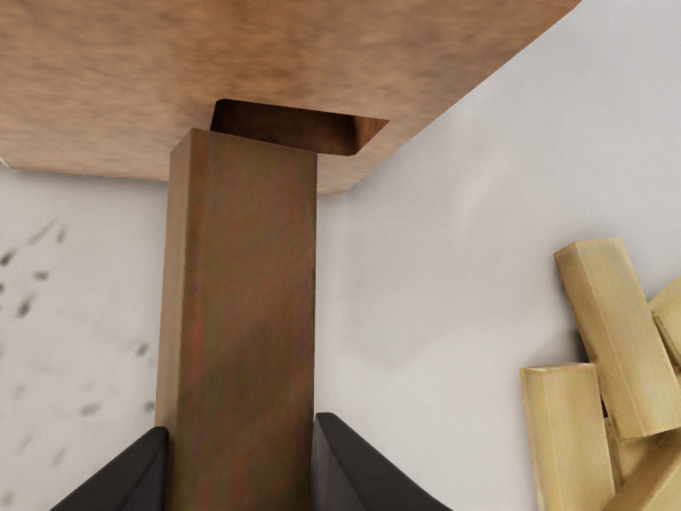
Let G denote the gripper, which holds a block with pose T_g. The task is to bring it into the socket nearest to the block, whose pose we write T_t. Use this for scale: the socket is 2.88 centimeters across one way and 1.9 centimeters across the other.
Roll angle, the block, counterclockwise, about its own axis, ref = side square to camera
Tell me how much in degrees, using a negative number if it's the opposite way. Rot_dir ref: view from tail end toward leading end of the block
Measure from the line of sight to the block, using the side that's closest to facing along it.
-22
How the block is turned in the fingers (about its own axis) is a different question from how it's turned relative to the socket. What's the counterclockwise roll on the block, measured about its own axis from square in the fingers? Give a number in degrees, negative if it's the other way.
-23
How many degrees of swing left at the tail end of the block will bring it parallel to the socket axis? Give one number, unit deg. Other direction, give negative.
0
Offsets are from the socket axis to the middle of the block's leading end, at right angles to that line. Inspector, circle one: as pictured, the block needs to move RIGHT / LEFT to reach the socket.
Right
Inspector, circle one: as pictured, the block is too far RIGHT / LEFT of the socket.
Left
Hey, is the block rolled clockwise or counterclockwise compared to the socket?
clockwise
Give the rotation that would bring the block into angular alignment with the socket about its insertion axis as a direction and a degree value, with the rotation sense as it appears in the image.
anticlockwise 14 deg
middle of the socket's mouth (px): (294, 131)
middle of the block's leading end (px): (244, 151)
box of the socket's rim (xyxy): [206, 97, 391, 156]
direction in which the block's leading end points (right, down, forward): [-0.01, -0.99, 0.16]
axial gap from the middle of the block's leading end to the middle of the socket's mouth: 4.0 mm
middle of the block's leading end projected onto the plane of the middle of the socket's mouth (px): (244, 129)
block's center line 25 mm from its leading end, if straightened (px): (241, 296)
